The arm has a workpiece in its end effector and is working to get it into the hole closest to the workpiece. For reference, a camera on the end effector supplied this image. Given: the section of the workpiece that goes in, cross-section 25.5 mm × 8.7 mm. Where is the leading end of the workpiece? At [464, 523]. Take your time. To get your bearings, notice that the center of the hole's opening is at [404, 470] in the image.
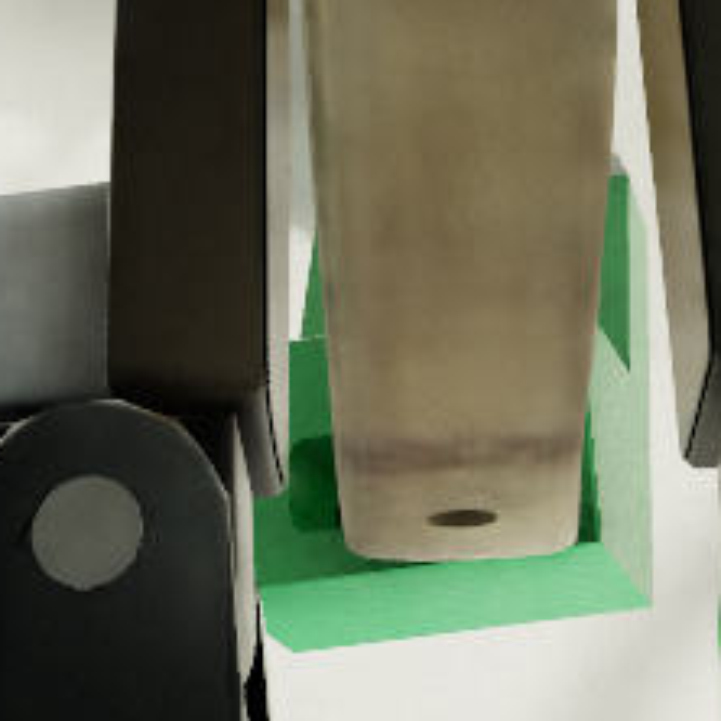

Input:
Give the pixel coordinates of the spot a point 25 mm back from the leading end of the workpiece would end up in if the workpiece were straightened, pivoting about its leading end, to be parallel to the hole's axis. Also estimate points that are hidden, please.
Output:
[400, 456]
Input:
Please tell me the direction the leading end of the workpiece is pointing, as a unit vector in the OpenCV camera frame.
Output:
[0.02, 0.51, 0.86]
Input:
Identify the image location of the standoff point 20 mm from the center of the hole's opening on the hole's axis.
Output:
[351, 416]
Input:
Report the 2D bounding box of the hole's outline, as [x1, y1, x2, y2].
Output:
[287, 406, 526, 534]
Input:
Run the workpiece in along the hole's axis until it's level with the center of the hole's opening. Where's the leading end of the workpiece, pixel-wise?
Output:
[466, 526]
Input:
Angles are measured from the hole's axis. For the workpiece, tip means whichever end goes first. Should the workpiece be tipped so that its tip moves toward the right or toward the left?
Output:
Its tip should move toward the right.
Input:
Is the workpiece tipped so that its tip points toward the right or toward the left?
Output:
Its tip points toward the left.
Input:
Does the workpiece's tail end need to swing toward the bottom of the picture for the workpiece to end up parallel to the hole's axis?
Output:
no
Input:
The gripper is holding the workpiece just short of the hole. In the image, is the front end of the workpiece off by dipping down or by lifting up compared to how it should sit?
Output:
up
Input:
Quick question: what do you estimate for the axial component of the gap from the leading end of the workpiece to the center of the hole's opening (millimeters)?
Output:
1.1
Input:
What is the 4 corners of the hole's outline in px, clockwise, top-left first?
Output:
[287, 440], [519, 406], [526, 502], [289, 534]
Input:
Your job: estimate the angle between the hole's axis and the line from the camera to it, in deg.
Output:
23
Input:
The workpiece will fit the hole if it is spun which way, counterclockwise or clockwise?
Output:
counterclockwise
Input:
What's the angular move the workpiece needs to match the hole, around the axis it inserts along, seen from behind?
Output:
2 degrees counterclockwise
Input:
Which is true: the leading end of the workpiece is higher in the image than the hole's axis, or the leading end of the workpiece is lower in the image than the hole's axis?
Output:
lower
